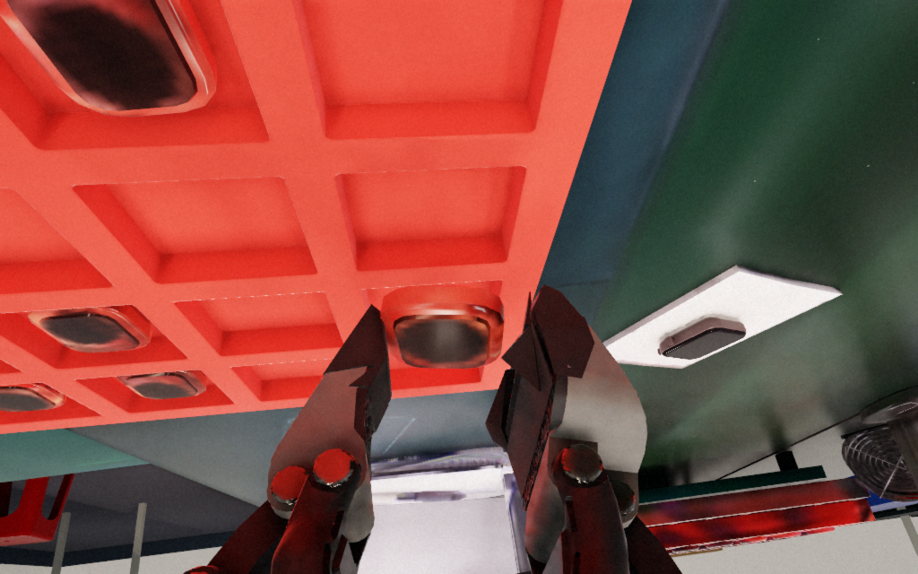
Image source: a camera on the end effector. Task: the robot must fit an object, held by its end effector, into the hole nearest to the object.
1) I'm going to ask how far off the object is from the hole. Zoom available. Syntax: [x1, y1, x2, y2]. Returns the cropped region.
[260, 80, 580, 400]
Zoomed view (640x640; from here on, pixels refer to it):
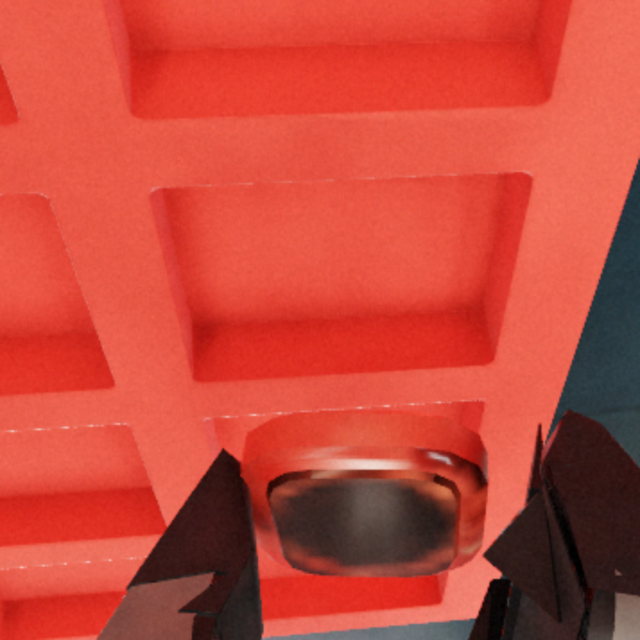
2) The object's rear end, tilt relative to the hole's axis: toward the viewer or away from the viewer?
Toward
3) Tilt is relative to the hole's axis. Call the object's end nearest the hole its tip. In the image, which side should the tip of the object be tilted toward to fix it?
Left
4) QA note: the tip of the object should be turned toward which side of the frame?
Left
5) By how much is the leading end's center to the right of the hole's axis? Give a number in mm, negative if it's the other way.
0.3
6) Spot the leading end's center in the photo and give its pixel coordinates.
(368, 470)
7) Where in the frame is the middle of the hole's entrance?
(345, 290)
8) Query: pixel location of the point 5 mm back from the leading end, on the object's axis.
(367, 502)
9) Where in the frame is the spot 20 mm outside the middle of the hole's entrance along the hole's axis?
(358, 405)
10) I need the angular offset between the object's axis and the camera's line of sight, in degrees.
62
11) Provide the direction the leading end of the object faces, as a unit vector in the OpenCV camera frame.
[0.02, -0.86, 0.51]
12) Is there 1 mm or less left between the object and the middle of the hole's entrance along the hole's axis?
No
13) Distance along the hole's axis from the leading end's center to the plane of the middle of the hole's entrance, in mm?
30.0 mm
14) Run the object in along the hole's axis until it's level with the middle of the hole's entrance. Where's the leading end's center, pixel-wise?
(347, 293)
